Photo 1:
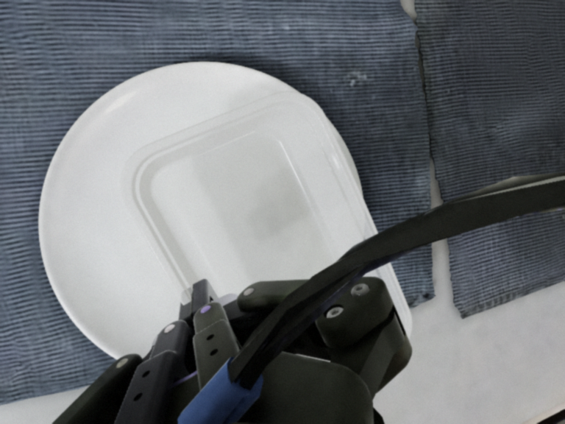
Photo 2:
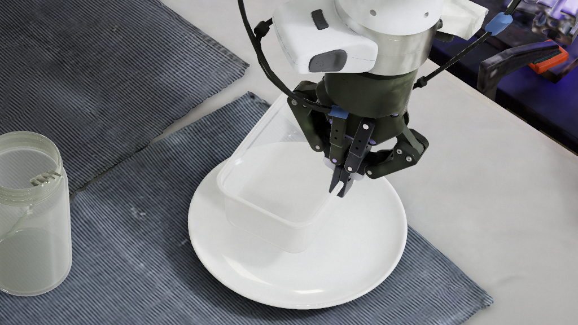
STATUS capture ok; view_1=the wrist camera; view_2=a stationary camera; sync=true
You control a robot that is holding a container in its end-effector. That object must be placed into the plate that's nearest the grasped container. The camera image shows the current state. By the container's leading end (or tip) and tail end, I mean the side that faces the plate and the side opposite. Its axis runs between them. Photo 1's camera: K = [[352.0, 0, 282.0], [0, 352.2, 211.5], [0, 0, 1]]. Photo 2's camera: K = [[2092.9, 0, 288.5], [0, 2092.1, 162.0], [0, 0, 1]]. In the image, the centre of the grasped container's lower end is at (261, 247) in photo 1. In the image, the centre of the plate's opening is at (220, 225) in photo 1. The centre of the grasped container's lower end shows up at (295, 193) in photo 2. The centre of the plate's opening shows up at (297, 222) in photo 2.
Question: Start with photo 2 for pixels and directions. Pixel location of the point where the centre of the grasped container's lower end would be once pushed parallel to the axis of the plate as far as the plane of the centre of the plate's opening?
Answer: (295, 199)
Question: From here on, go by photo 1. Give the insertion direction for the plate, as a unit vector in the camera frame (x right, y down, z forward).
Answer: [-0.28, -0.07, 0.96]
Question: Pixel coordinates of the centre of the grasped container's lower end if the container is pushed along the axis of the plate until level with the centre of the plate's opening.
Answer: (258, 245)
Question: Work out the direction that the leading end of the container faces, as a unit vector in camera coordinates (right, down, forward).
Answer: [-0.30, -0.09, 0.95]
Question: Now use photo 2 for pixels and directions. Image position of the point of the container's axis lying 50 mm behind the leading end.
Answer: (298, 155)
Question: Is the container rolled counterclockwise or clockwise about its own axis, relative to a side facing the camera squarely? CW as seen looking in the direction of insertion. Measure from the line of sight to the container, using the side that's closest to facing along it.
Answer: Clockwise
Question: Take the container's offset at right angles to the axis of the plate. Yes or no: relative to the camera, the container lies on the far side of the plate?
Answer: Yes
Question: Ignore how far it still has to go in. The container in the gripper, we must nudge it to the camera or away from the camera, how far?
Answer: To the camera, 27.4 mm.
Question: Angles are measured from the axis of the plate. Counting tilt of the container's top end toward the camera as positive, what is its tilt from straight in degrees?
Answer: -1.7°
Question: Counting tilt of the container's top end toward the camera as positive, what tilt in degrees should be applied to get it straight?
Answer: 1.7°
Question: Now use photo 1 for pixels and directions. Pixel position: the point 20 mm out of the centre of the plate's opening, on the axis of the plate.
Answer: (224, 229)
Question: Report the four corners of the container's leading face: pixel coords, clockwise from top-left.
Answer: (144, 179), (269, 119), (355, 303), (253, 369)
